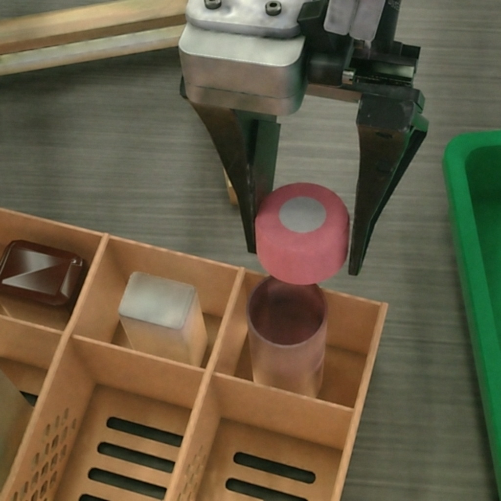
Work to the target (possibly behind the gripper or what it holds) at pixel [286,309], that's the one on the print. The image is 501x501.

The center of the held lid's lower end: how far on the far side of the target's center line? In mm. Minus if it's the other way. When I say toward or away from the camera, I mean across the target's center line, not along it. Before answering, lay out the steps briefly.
Bottom at [302, 247], target at [286, 309]
Gap along the axis ≈ 31.1 mm
Pushed straight on, it lands at [301, 273]
Its miss has a component of 36.0 px away from the camera
Scale that way ≈ 1.82 px/mm
Offset = 36.0 / 1.82 = 19.8 mm
Answer: 19.8
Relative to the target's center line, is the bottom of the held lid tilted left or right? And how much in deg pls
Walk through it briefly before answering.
Bottom at [302, 247]
20 mm back along its center line: [302, 221]
If it were straight, that would be at [302, 229]
The difference has a component of 0.2 px left
At about 2.14 px/mm, that's 0.2 / 2.14 = 0.1 mm
Its upper end leans asin(0.1 / 20) = 0° that way
Answer: 0 degrees
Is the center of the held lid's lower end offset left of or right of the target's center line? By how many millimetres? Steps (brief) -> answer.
Bottom at [302, 247], target at [286, 309]
Gap along the axis ≈ 31.1 mm
Pushed straight on, it lands at [301, 273]
Its miss has a component of 15.0 px right
Scale that way ≈ 1.97 px/mm
Offset = 15.0 / 1.97 = 7.6 mm
Answer: 7.6 mm right
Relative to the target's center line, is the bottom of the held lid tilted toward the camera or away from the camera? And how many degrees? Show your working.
If it were straight, the held lid would be seen about 25° from end-on
It's seen about 38° from end-on
Its upper end leans 38 - 25 = 13° away from the camera, so its bottom points toward the camera
Answer: 13 degrees toward
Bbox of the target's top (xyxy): [245, 271, 328, 348]
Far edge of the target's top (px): [287, 271]
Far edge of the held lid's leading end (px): [302, 212]
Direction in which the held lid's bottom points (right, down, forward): [0.04, 0.61, 0.79]
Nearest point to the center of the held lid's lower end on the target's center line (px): [286, 285]
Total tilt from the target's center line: 13 degrees
